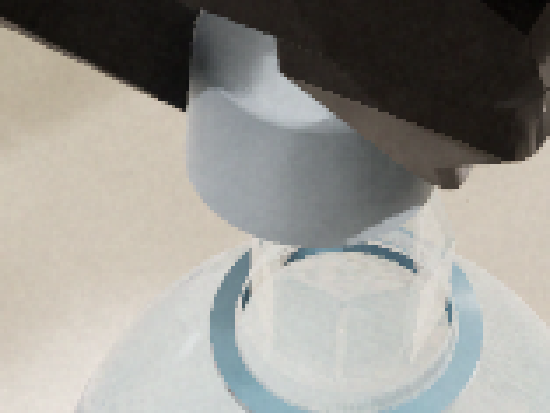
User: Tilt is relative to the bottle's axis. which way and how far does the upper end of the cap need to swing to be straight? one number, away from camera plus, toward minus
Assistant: -6°
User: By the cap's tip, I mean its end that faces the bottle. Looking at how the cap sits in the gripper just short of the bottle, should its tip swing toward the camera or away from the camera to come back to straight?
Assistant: Its tip should swing 6° away from the camera.
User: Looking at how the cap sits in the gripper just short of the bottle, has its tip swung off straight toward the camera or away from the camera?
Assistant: Its tip has swung 6° toward the camera.
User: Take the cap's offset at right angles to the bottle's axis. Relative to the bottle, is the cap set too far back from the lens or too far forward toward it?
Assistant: Too far back from the lens, 6.0 mm.
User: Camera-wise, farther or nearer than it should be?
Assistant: Farther
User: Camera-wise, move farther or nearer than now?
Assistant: Nearer
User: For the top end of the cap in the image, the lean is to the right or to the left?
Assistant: right
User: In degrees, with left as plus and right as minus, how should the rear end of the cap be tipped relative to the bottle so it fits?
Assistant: +2°
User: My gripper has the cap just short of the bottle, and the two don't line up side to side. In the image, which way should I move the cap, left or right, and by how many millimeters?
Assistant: Right, 5.1 mm
